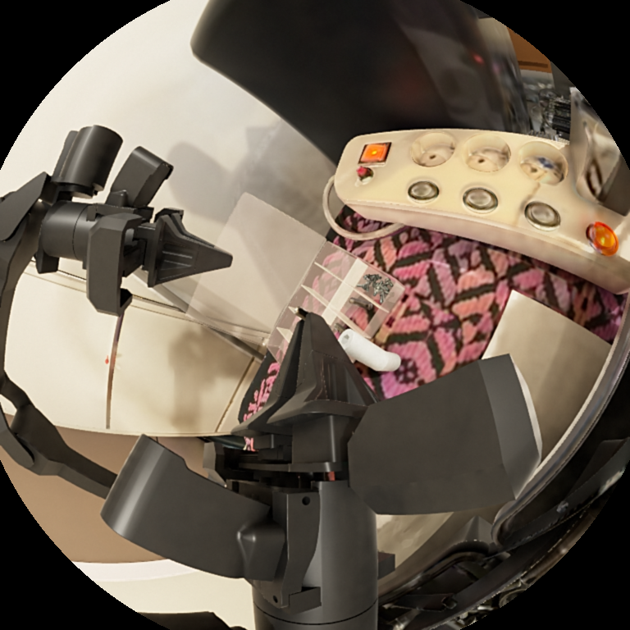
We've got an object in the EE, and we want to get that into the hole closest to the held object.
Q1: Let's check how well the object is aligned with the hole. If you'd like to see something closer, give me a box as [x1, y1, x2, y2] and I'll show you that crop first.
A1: [270, 270, 370, 370]
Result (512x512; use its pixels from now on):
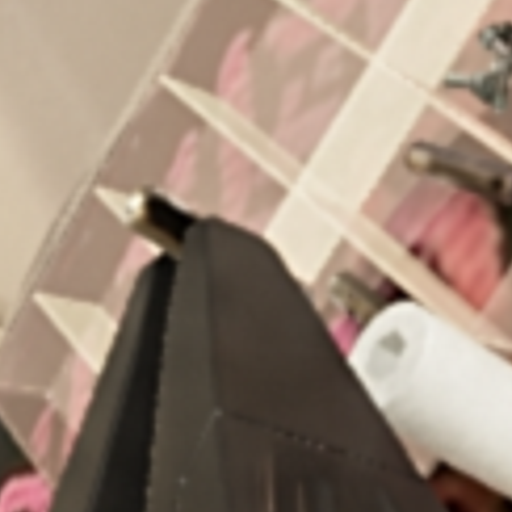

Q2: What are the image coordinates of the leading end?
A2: (302, 307)

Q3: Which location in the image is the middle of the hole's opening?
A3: (384, 356)

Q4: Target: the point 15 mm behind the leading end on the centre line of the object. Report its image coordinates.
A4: (208, 249)

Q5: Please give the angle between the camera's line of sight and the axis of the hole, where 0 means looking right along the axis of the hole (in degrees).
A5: 58 deg

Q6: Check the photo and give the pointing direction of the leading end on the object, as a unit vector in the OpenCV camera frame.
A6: [0.78, 0.50, 0.38]

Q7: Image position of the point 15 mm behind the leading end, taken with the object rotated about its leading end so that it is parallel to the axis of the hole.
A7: (208, 250)

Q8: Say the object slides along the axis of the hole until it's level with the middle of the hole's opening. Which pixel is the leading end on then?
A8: (372, 349)

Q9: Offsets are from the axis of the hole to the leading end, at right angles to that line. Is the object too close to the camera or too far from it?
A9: Too far

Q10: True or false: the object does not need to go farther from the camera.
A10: True
